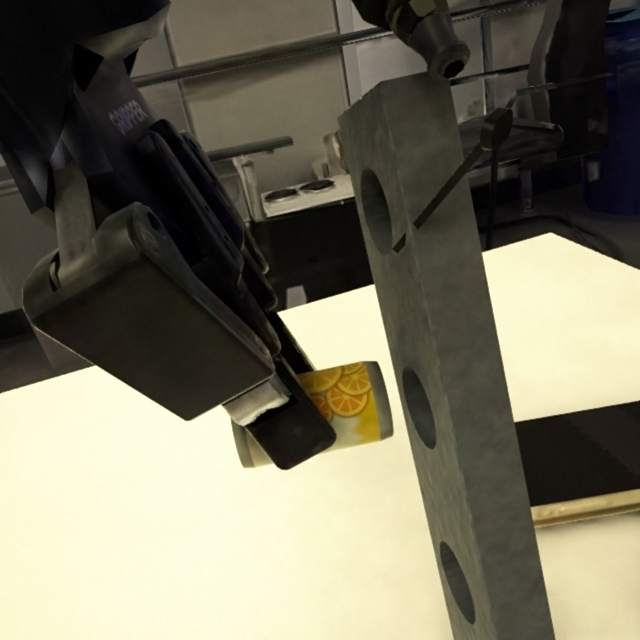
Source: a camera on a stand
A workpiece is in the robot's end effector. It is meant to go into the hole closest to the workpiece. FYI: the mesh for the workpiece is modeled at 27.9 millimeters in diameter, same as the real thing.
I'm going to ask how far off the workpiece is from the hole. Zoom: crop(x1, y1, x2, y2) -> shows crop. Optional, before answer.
crop(140, 280, 470, 610)
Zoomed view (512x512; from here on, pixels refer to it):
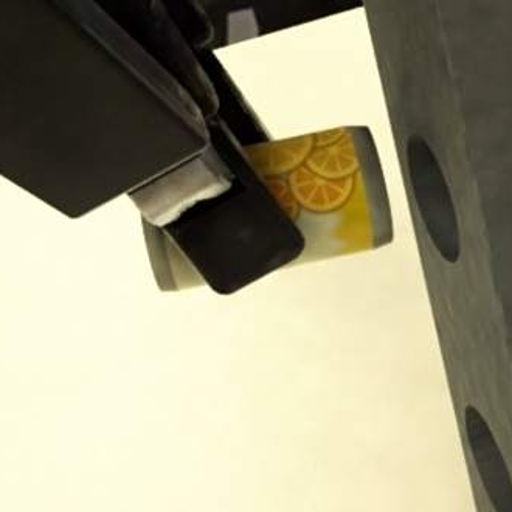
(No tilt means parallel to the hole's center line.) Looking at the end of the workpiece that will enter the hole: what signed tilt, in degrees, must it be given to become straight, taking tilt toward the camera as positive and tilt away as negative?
-6°
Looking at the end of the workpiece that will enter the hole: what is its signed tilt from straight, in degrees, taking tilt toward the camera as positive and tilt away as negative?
6°
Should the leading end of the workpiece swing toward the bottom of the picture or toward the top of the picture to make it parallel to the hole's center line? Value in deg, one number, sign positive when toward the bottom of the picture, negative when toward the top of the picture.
-5
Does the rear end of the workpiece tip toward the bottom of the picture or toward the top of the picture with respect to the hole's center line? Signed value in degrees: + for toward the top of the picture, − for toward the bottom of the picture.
5
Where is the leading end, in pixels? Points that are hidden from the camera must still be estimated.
[379, 183]
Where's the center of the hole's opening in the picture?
[432, 197]
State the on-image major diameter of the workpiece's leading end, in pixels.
122
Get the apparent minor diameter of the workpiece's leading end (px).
13
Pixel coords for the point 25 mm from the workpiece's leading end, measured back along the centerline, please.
[267, 206]
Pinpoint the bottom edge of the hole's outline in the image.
[452, 263]
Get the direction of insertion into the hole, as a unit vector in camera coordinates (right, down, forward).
[0.95, -0.26, 0.15]
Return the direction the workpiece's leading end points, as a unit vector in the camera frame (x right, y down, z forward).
[0.98, -0.20, 0.03]
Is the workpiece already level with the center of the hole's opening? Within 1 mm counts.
No
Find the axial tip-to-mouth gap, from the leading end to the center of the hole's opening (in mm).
10
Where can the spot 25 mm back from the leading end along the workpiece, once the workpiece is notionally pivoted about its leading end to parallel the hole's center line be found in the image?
[270, 215]
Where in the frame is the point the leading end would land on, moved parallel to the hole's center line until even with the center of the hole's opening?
[419, 171]
